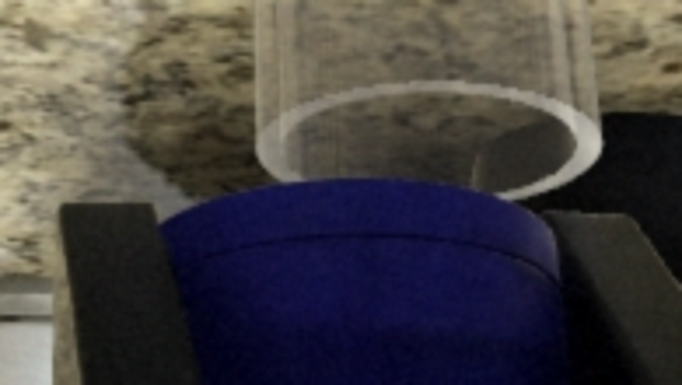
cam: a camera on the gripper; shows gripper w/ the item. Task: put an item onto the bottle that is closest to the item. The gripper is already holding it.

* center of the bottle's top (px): (426, 149)

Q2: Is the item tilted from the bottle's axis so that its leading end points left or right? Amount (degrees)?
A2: 2 degrees left

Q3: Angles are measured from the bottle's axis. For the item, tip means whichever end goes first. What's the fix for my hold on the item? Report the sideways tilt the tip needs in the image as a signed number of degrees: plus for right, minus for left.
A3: 2°

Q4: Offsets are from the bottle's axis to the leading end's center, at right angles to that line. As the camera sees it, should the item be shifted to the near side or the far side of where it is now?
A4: the far side

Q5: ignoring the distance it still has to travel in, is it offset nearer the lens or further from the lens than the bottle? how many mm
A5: nearer the lens, 1.7 mm
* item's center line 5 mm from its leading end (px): (348, 320)

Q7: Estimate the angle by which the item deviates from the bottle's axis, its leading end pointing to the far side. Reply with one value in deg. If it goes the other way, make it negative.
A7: 0
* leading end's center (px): (343, 252)
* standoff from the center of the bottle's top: 8.5 mm
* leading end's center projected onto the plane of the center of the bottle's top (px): (338, 143)
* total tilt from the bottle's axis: 2 degrees
